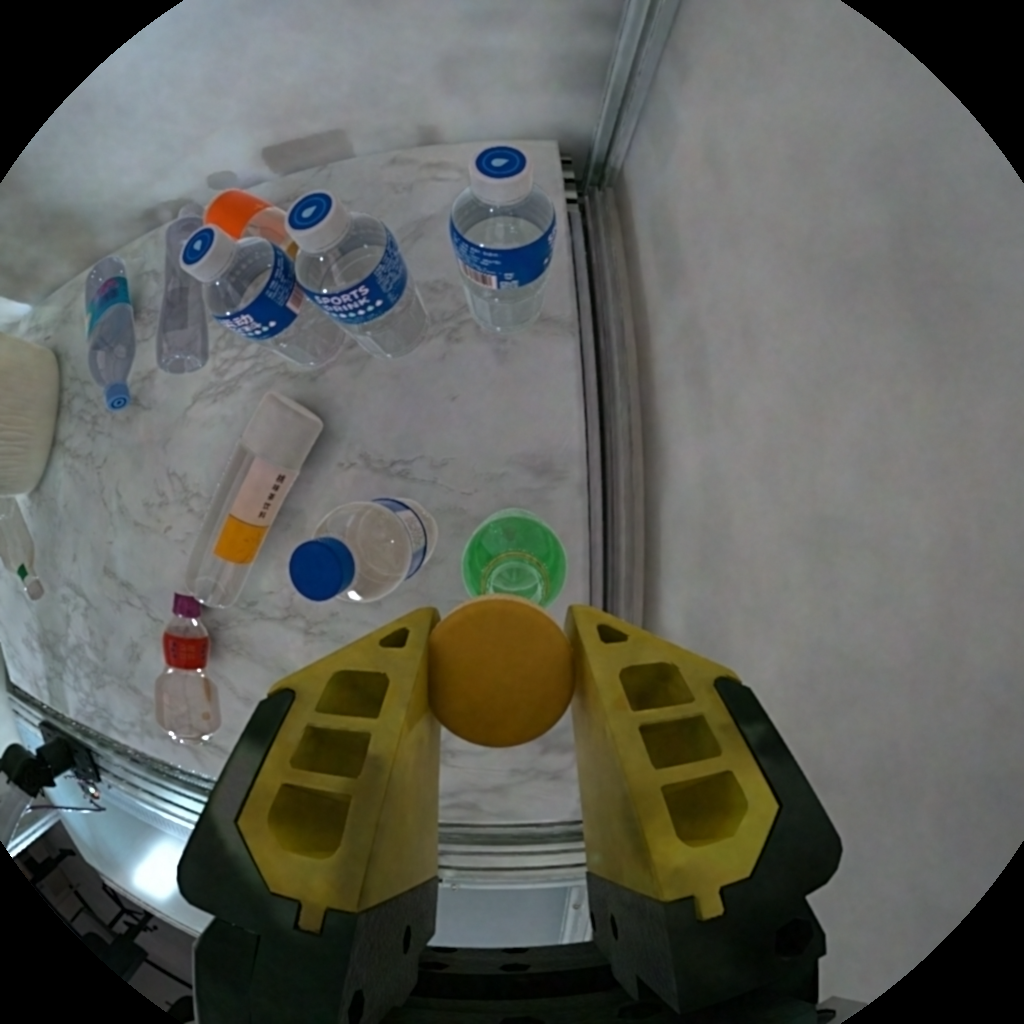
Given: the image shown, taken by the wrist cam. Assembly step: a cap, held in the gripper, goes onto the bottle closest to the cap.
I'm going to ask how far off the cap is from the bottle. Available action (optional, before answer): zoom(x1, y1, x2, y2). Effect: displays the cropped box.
zoom(380, 450, 730, 800)
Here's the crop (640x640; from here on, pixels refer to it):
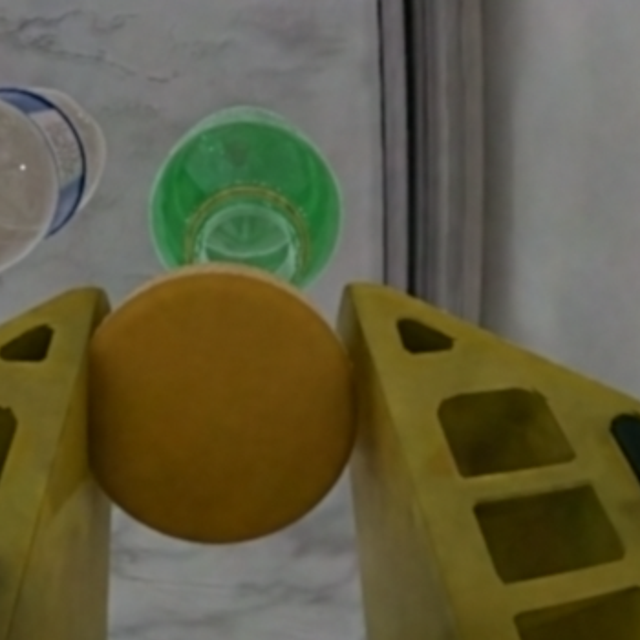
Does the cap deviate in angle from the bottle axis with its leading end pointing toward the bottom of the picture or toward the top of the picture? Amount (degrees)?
11° down
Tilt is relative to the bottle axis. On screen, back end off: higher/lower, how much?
Higher, 11°
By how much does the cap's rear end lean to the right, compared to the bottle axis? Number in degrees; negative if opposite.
+1
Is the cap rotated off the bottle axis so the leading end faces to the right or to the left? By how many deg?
1° left
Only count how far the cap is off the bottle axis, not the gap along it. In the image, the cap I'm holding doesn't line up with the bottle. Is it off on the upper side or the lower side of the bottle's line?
upper
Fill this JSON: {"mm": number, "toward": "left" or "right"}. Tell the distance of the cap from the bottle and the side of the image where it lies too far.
{"mm": 4.3, "toward": "left"}
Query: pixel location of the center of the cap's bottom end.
(217, 390)
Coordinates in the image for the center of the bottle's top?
(247, 261)
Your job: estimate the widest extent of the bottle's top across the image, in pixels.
109
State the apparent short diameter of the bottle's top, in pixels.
103
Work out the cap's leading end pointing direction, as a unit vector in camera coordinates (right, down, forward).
[-0.01, 0.14, 0.99]
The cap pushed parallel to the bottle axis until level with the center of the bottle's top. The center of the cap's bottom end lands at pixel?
(228, 231)
